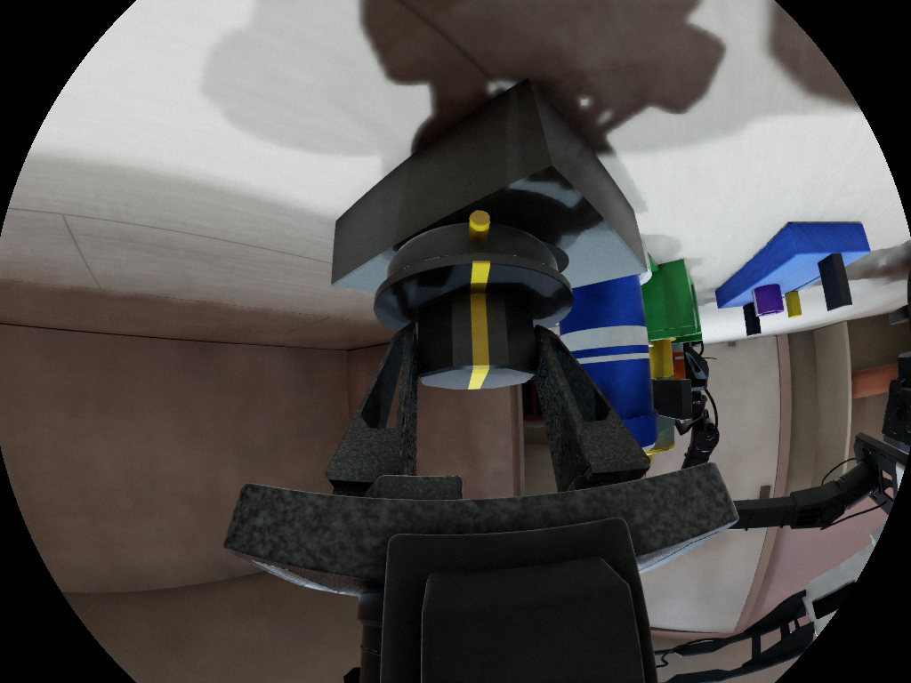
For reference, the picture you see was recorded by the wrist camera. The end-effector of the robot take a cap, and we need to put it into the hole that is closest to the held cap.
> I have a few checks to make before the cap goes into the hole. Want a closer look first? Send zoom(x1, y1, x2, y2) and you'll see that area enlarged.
zoom(160, 0, 700, 540)
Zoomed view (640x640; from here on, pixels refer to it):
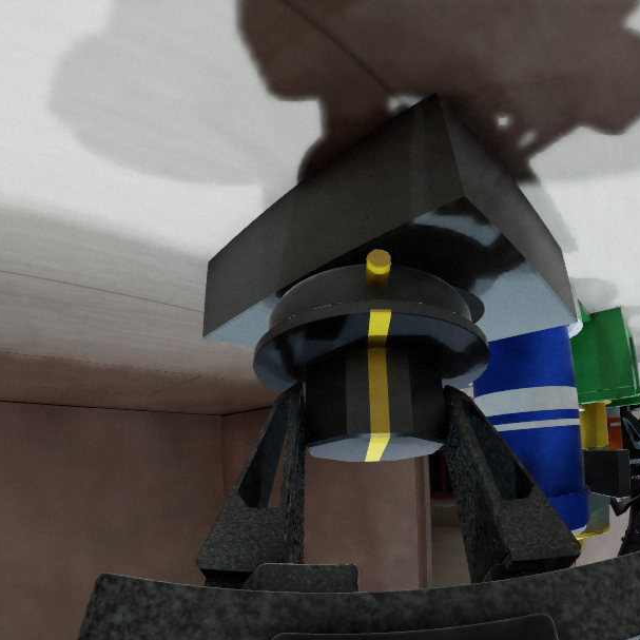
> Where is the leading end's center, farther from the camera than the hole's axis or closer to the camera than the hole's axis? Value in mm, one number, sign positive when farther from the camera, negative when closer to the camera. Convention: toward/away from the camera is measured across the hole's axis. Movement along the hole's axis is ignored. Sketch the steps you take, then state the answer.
Leading end at [369, 321], hole at [394, 320]
Gap along the axis ≈ 12.0 mm
Pushed straight in, it lands at [367, 290]
Its miss has a component of 31.4 px closer to the camera
Scale that way ≈ 0.9 px/mm
Offset = 31.4 / 0.9 = 34.9 mm
So: -34.9
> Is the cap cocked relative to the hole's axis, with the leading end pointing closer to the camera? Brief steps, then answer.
If it were straight, the cap would be seen about 71° from end-on
It's seen about 60° from end-on
Its rear end leans 71 - 60 = 11° closer to the camera, so its leading end points farther from the camera
So: no
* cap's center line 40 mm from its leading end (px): [374, 432]
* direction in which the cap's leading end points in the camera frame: [-0.02, -0.95, 0.30]
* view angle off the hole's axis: 71°
